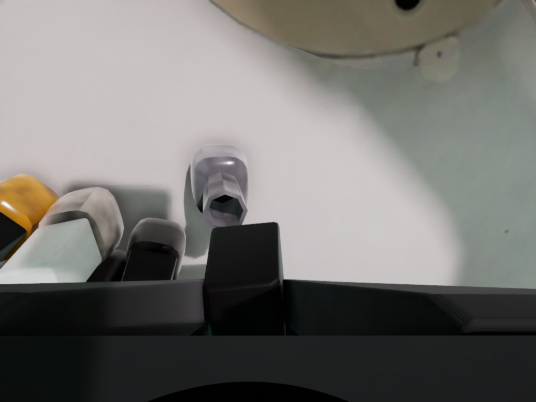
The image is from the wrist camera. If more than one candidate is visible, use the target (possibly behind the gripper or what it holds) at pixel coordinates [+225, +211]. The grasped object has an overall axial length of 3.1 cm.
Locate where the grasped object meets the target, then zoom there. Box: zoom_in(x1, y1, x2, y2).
zoom_in(160, 120, 380, 340)
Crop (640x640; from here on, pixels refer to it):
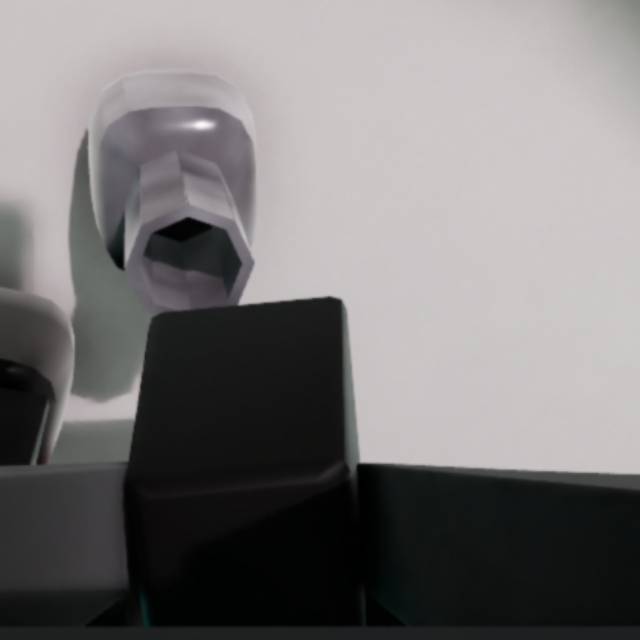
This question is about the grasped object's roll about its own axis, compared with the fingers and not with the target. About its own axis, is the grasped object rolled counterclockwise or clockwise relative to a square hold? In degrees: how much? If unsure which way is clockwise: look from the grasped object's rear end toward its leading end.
counterclockwise, 7 deg
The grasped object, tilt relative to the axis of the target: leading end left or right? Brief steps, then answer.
Leading end at (256,395)
30 mm back along its center line: (247,567)
If it were straight, that would be at (301,571)
The difference has a component of 52.0 px left
At about 13.53 px/mm, that's 52.0 / 13.53 = 3.8 mm
Its rear end leans asin(3.8 / 30) = 7° that way, so its leading end points right
So: right
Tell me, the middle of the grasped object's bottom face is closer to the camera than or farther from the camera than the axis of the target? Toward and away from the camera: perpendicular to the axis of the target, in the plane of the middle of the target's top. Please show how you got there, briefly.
Leading end at (256,395), target at (189,266)
Gap along the axis ≈ 21.8 mm
Pushed straight on, it lands at (236,315)
Its miss has a component of 57.5 px farther from the camera
Scale that way ≈ 7.87 px/mm
Offset = 57.5 / 7.87 = 7.3 mm
So: farther
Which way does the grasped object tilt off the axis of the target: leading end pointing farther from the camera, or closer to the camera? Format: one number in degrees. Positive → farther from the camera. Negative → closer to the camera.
3
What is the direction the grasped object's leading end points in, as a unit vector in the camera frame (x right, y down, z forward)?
[-0.03, -0.28, 0.96]
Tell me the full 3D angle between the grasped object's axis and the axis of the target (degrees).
8 deg
